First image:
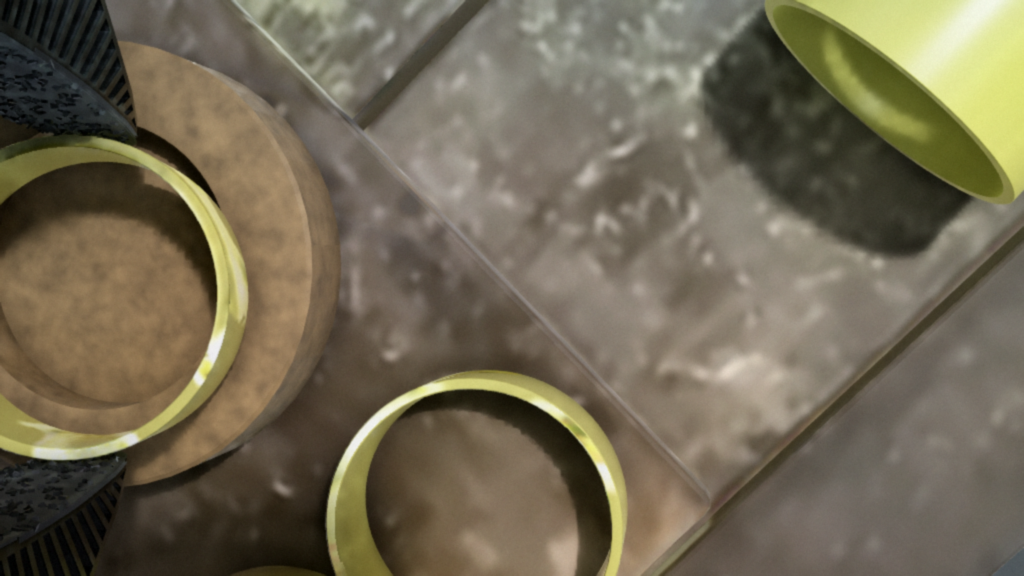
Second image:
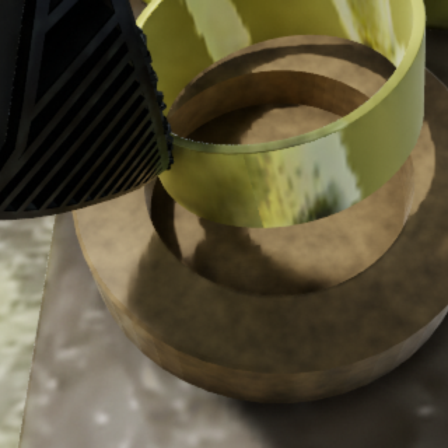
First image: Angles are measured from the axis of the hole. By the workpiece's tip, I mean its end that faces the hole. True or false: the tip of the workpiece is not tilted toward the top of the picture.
True

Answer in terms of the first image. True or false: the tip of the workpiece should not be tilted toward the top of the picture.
False

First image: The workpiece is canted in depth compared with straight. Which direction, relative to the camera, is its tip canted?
Away from the camera

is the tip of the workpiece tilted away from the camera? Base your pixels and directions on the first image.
yes

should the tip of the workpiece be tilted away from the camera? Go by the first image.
no

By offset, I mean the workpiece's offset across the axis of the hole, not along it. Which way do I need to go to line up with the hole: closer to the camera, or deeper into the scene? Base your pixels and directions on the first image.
Deeper into the scene.

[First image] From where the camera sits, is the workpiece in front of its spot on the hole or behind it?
in front

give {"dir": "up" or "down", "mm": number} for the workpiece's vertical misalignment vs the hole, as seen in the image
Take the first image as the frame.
{"dir": "down", "mm": 5.9}
